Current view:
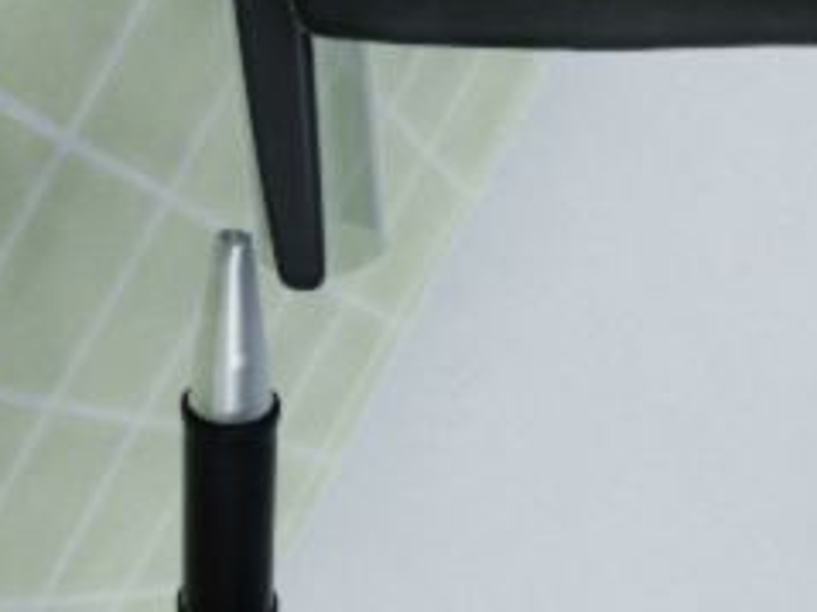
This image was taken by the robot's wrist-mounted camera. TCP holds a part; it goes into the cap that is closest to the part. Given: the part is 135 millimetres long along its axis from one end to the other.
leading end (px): (233, 235)
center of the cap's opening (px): (321, 247)
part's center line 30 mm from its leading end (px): (227, 541)
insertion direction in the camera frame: [-0.13, -0.92, -0.36]
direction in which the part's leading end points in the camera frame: [0.00, -0.93, -0.38]
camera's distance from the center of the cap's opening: 8.9 cm
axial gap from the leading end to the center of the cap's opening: 0.5 mm
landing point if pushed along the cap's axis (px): (232, 229)
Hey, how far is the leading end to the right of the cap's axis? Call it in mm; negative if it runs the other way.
-6.6
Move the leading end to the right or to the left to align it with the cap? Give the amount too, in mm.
right, 6.6 mm
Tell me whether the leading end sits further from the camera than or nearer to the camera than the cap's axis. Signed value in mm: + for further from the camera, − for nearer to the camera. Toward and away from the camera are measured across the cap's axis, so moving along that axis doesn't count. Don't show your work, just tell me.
5.2
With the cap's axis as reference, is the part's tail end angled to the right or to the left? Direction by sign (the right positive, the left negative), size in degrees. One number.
-7.7
